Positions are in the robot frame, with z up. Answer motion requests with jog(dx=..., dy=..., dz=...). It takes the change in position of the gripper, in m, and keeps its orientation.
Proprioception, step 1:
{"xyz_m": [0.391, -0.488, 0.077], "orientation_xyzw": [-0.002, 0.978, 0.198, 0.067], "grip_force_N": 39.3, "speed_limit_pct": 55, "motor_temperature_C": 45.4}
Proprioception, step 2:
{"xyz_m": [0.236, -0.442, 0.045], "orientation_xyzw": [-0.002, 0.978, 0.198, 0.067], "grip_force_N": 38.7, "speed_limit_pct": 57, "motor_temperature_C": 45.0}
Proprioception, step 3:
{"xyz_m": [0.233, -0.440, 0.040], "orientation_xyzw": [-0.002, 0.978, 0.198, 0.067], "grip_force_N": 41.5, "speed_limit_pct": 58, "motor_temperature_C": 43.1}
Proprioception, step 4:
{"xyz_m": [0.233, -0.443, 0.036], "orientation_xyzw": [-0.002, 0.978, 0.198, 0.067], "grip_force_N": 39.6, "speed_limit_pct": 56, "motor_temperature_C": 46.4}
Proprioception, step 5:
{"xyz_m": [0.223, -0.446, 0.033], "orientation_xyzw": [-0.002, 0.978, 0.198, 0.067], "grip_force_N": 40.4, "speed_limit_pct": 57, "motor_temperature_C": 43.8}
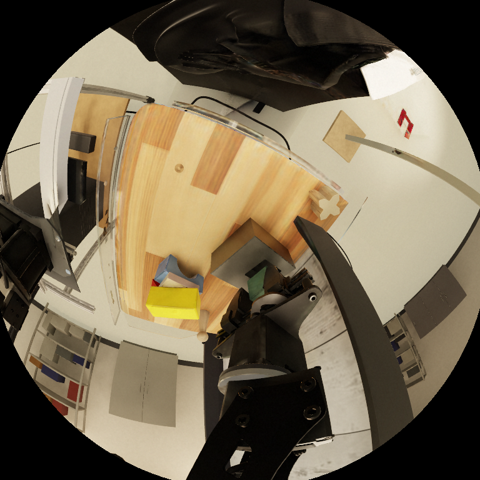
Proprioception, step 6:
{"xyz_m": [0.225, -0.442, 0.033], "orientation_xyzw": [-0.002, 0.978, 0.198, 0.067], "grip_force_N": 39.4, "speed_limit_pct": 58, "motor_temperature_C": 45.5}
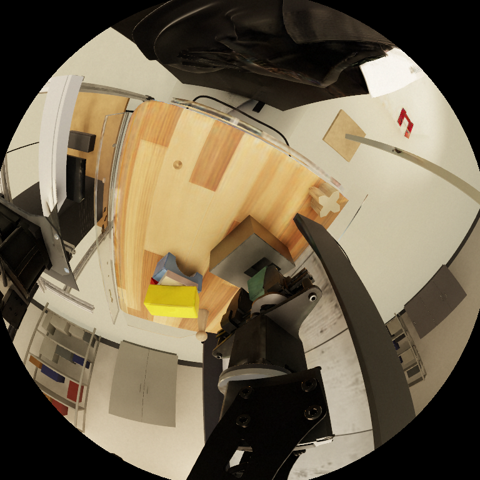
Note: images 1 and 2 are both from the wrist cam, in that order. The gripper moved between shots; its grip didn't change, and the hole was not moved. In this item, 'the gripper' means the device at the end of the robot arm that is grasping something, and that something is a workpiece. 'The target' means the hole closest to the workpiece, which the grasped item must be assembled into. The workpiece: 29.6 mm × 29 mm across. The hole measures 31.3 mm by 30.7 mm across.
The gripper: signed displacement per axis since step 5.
[0.002, 0.004, 0.000]
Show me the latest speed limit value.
58%
